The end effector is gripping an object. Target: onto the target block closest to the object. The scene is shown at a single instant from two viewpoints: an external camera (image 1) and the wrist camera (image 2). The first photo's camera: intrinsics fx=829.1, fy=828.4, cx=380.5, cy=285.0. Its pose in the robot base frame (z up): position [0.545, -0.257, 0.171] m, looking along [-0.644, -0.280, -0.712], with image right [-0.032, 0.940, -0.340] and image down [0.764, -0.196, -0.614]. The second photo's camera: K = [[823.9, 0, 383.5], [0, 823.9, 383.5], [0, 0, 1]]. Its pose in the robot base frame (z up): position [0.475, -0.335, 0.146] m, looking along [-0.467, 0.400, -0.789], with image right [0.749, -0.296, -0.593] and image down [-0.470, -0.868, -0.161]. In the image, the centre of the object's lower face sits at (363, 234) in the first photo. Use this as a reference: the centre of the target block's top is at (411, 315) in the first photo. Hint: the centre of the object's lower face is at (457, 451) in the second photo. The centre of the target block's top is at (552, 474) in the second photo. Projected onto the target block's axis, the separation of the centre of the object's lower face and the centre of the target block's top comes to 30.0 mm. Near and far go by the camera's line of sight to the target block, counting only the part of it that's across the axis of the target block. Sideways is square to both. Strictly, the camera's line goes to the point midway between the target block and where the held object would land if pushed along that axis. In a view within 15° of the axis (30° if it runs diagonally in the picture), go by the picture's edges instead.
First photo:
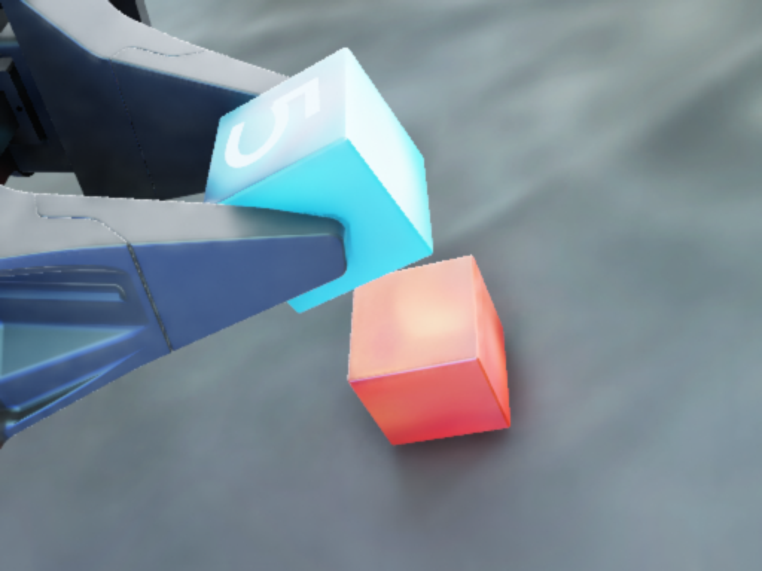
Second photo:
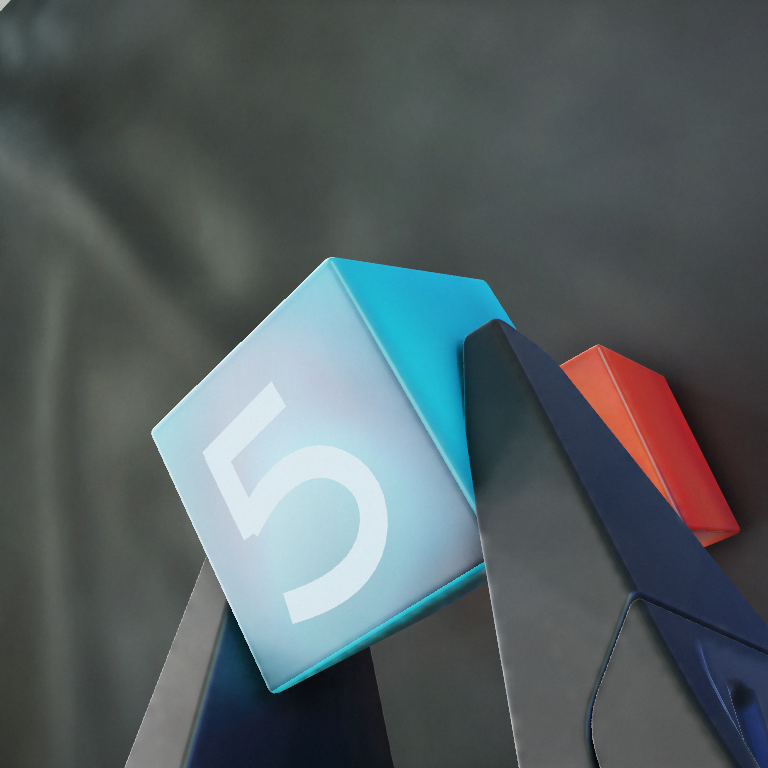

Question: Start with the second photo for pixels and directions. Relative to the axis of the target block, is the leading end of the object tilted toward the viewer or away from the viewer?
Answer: Away
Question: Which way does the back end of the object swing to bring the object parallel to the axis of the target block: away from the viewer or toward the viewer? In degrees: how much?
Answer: Away, 4 degrees
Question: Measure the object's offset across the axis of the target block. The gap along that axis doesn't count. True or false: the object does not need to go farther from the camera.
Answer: False
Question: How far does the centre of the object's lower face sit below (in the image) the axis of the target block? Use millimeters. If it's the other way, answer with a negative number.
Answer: -1
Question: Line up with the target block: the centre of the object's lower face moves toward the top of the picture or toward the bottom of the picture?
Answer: Down
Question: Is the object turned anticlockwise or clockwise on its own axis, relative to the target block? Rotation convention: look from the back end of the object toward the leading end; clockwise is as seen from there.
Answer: Anticlockwise
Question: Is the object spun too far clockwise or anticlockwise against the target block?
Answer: anticlockwise
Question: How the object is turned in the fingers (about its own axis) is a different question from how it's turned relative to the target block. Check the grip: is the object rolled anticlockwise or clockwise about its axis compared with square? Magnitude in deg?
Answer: Anticlockwise, 8 degrees
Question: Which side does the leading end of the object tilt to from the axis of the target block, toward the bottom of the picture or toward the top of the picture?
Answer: Up
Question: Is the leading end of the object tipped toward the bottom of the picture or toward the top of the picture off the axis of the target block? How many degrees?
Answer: Up, 11 degrees
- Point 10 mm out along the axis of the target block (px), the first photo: (397, 288)
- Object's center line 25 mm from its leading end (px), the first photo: (291, 145)
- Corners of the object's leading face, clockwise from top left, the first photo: (304, 216), (424, 157), (435, 254), (298, 315)
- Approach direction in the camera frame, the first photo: [0.34, 0.61, 0.71]
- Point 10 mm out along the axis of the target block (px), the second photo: (521, 469)
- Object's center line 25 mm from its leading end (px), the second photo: (329, 477)
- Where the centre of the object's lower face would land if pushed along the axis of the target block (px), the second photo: (562, 470)
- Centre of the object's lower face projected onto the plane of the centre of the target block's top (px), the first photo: (410, 321)
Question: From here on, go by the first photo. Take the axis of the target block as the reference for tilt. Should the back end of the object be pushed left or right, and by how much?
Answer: Right, 9°
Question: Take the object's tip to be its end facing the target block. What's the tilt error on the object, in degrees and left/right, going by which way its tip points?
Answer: 9° right
